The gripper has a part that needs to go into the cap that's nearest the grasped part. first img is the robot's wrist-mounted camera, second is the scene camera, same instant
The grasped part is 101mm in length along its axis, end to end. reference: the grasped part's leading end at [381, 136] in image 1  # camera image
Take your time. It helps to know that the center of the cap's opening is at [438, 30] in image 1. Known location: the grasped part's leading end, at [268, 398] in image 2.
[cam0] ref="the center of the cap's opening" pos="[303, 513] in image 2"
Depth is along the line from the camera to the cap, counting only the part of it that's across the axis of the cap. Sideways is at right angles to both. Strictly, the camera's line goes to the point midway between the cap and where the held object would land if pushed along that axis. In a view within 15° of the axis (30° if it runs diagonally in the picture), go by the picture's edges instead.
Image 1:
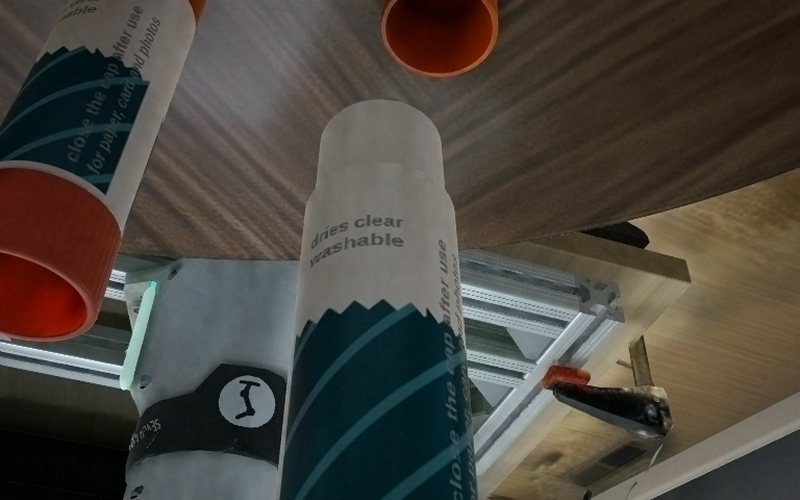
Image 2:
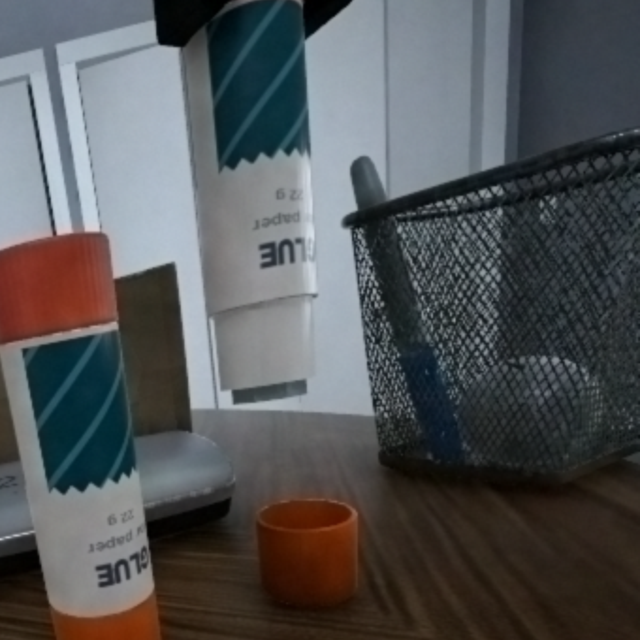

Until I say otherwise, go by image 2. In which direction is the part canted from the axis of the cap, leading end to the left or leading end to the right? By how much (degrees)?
Right, 1°

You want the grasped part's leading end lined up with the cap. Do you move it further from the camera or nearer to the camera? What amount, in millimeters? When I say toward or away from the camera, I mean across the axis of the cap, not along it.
Further, 7.3 mm

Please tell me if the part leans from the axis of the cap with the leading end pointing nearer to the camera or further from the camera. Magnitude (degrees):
Nearer, 6°

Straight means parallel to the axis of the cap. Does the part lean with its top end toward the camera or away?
away
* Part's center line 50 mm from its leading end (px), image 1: [378, 341]
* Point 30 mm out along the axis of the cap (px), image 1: [435, 121]
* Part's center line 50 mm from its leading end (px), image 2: [252, 193]
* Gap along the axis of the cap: 35.6 mm
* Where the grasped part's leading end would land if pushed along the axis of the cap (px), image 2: [275, 524]
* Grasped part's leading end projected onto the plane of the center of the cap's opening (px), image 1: [392, 27]
